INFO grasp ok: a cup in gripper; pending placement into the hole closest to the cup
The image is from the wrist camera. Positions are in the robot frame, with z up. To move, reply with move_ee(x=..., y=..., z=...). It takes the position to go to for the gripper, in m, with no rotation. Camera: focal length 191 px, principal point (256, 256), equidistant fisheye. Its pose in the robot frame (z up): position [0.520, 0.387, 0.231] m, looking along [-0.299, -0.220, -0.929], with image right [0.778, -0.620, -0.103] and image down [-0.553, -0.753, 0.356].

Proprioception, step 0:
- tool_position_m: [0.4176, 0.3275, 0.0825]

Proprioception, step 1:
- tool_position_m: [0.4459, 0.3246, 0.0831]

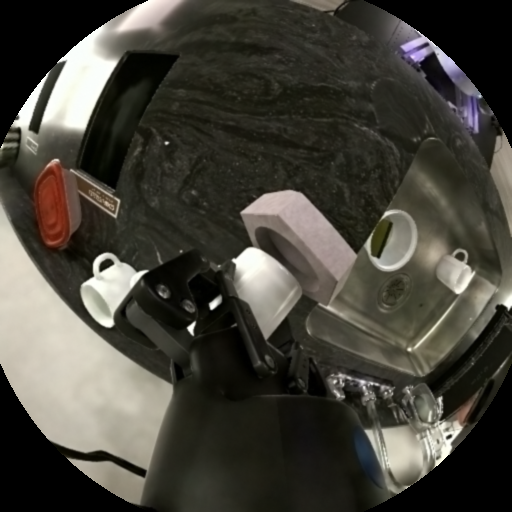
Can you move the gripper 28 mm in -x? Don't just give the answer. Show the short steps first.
Now at [0.4459, 0.3246, 0.0831]
Move by [-0.0280, 0.0000, 0.0000]
x: 0.4459 - 0.0280 = 0.4179
y: 0.3246 + 0.0000 = 0.3246
z: 0.0831 + 0.0000 = 0.0831
Final answer: move_ee(x=0.4179, y=0.3246, z=0.0831)
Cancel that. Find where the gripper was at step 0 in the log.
[0.4176, 0.3275, 0.0825]
